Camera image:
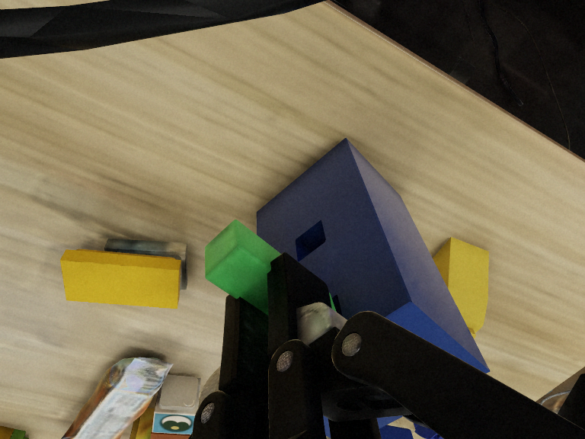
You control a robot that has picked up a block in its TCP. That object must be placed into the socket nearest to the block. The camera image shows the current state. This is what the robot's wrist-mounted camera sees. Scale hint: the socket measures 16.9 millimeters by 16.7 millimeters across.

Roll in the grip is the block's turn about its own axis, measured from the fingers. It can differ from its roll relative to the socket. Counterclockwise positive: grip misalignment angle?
+5.1°
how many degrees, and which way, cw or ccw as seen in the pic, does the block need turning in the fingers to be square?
5.1° cw
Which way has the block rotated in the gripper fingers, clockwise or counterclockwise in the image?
Counterclockwise
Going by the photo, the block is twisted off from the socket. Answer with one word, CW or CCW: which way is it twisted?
CCW
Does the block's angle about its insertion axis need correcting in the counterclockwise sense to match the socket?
No.
